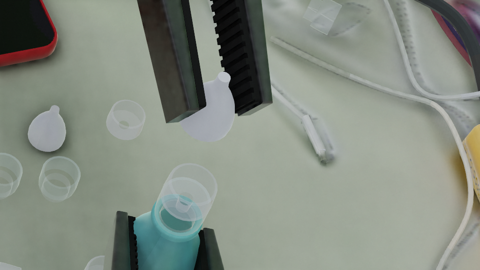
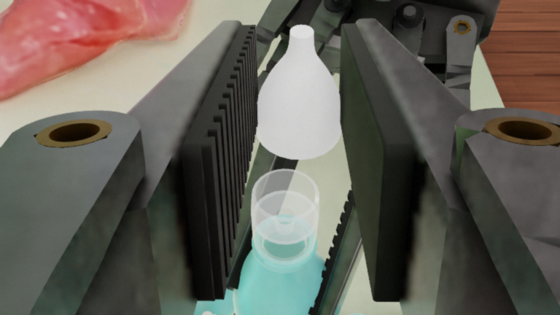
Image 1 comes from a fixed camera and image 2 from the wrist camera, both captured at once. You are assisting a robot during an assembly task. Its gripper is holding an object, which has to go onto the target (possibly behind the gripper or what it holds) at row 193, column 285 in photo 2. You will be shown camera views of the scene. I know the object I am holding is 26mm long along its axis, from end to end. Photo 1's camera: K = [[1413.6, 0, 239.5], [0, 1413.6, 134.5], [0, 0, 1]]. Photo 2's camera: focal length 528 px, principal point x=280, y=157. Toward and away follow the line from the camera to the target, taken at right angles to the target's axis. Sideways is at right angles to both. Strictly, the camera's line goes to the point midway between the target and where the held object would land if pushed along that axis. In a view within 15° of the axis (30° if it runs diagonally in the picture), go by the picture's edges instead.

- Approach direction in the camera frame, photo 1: [-0.29, 0.55, 0.78]
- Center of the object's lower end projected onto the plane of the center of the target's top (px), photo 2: x=295, y=214
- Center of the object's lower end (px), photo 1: x=204, y=119

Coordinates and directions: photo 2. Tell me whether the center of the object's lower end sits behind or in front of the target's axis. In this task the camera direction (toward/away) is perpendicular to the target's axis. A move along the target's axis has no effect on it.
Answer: In front

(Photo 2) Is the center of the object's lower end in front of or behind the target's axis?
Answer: In front
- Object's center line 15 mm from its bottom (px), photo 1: x=215, y=95
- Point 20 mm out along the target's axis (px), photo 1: x=207, y=154
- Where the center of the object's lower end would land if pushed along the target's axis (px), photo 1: x=180, y=168
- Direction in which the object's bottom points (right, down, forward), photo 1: [-0.28, 0.56, 0.78]

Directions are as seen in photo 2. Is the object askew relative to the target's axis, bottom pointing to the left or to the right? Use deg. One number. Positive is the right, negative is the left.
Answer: 0
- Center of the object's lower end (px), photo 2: x=298, y=128
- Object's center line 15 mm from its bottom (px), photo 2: x=300, y=76
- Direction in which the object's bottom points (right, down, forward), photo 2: [0.00, 0.67, 0.74]

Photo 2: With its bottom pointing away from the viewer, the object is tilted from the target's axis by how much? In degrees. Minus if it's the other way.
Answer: 0
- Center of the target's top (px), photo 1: x=193, y=183
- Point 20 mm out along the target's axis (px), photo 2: x=285, y=144

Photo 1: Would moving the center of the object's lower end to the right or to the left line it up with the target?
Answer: Right
